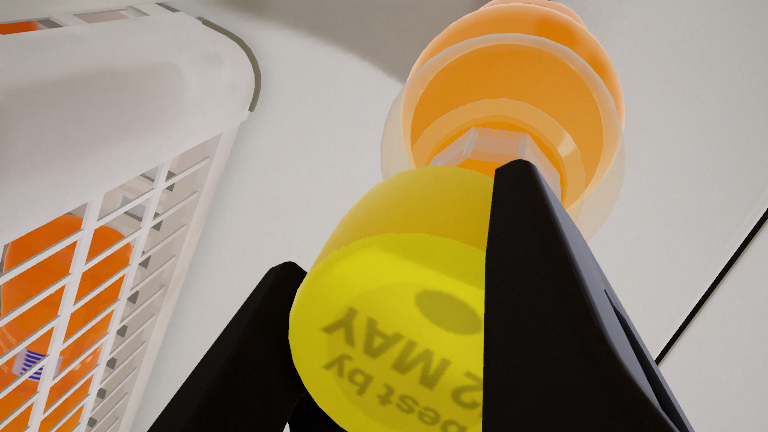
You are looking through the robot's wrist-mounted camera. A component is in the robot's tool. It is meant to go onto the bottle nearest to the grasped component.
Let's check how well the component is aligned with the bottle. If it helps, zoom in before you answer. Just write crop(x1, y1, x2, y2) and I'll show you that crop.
crop(280, 72, 640, 432)
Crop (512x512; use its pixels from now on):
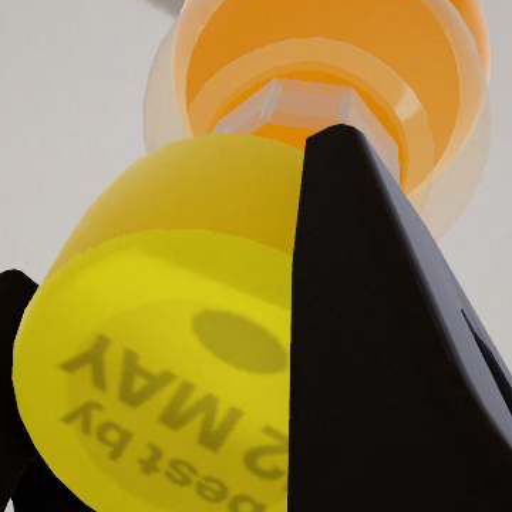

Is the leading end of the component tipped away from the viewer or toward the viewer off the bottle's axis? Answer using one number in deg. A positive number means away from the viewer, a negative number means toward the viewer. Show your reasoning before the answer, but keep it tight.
Leading end at (234, 282)
10 mm back along its center line: (215, 345)
If it were straight, that would be at (216, 336)
The difference has a component of 9.0 px away from the viewer
At about 11.35 px/mm, that's 9.0 / 11.35 = 0.8 mm
Its back end leans asin(0.8 / 10) = 5° that way, so its leading end points toward the viewer
=> -5

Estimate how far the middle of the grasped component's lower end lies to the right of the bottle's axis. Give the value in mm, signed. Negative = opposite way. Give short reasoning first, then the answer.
Leading end at (234, 282), bottle at (291, 212)
Gap along the axis ≈ 21.8 mm
Pushed straight on, it lands at (262, 198)
Its miss has a component of 31.1 px to the left
Scale that way ≈ 9.41 px/mm
Offset = 31.1 / 9.41 = 3.3 mm
=> -3.3

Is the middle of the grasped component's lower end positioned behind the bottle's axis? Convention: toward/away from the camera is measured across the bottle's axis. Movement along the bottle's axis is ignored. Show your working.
Leading end at (234, 282), bottle at (291, 212)
Gap along the axis ≈ 21.8 mm
Pushed straight on, it lands at (262, 198)
Its miss has a component of 5.5 px toward the viewer
Scale that way ≈ 8.73 px/mm
Offset = 5.5 / 8.73 = 0.6 mm
=> No
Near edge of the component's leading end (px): (274, 138)
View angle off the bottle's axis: 21°
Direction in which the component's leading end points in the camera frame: [0.23, -0.41, 0.88]
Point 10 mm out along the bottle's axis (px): (282, 247)
